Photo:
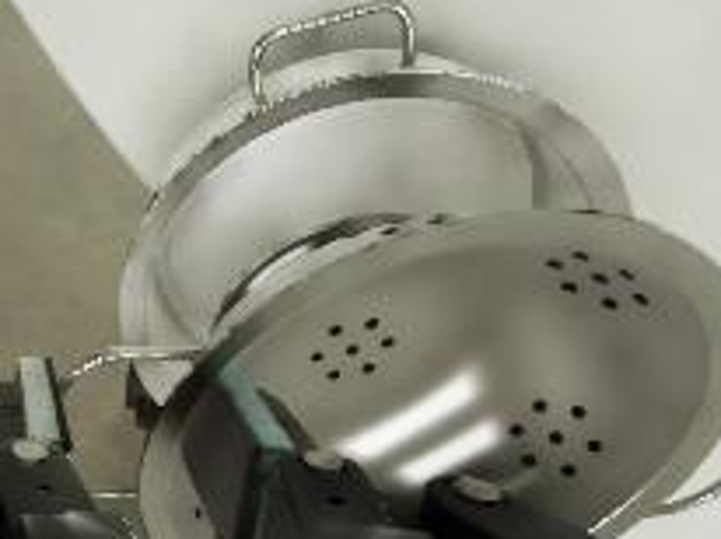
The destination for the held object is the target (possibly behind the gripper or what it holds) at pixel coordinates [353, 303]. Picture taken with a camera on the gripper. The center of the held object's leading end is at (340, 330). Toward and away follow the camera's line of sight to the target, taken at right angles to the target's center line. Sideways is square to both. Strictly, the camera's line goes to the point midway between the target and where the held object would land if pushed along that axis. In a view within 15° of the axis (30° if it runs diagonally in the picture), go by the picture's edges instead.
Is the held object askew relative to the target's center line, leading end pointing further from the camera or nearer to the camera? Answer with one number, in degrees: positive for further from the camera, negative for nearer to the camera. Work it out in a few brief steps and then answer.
Leading end at (340, 330)
30 mm back along its center line: (397, 423)
If it were straight, that would be at (364, 415)
The difference has a component of 16.9 px further from the camera
At about 4.11 px/mm, that's 16.9 / 4.11 = 4.1 mm
Its back end leans asin(4.1 / 30) = 8° that way, so its leading end points nearer to the camera
Answer: -8
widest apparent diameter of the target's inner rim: 472 px
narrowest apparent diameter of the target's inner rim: 350 px
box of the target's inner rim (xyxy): [141, 96, 605, 459]
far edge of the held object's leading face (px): (363, 416)
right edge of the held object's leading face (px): (482, 275)
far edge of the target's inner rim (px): (397, 453)
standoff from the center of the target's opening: 7.6 mm
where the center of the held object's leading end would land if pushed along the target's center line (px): (334, 312)
